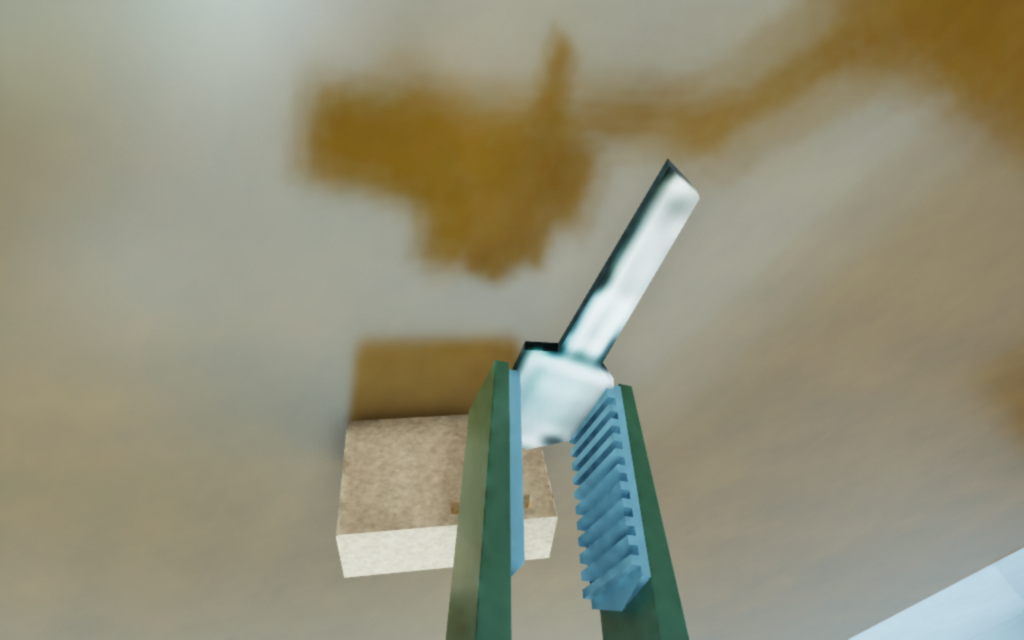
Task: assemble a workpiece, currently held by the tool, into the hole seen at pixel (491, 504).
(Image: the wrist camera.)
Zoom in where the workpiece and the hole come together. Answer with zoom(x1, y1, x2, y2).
zoom(380, 200, 790, 610)
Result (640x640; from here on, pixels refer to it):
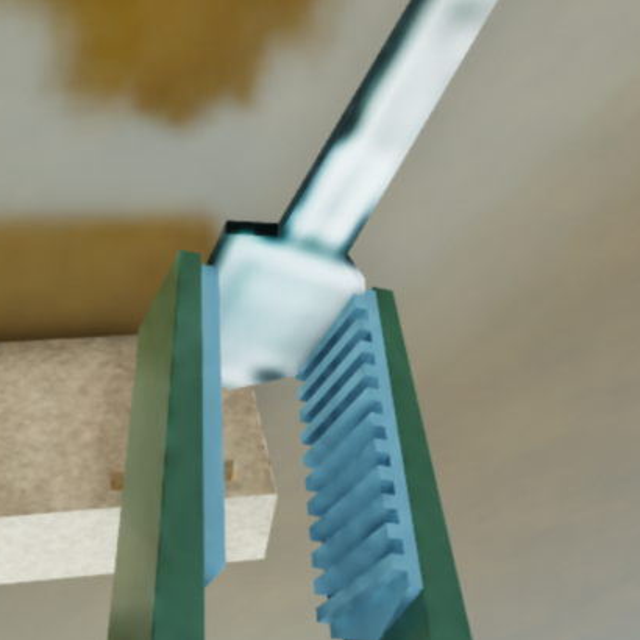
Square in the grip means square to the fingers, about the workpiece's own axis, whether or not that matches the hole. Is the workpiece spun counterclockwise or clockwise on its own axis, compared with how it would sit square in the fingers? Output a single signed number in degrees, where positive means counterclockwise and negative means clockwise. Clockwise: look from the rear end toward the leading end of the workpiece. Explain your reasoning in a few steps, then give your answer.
Across its leading end, its midline runs from (202, 376) to (237, 385)
Square in the fingers, that would run from (202, 378) to (237, 383)
So it's rolled about 7° clockwise
Answer: -7
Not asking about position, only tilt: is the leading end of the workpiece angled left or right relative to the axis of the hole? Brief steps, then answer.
Leading end at (220, 380)
50 mm back along its center line: (329, 195)
If it were straight, that would be at (248, 162)
The difference has a component of 83.5 px right
At about 6.8 px/mm, that's 83.5 / 6.8 = 12.3 mm
Its rear end leans asin(12.3 / 50) = 14° that way, so its leading end points left
Answer: left
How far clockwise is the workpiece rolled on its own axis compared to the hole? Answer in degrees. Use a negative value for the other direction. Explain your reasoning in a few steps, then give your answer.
Across its leading end, its midline runs from (202, 376) to (237, 385)
Matched to the hole, that would run from (203, 379) to (237, 382)
So it's rolled about 12° clockwise
Answer: 12
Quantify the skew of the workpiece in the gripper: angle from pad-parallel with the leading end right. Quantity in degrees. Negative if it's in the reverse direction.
0
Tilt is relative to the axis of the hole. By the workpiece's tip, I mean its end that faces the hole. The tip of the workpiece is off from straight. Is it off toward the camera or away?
away
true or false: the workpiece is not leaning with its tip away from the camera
false
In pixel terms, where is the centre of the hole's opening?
(174, 474)
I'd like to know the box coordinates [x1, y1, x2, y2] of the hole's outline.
[109, 459, 238, 490]
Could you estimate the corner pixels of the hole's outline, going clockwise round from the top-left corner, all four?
(109, 469), (234, 459), (238, 480), (111, 490)
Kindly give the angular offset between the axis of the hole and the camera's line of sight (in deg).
34
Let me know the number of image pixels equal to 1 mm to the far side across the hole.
4.3
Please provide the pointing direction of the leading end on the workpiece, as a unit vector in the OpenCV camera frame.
[-0.31, 0.68, 0.66]
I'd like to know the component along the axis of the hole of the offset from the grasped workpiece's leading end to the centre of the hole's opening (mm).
30.6
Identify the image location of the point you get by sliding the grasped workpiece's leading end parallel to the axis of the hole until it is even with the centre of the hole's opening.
(207, 478)
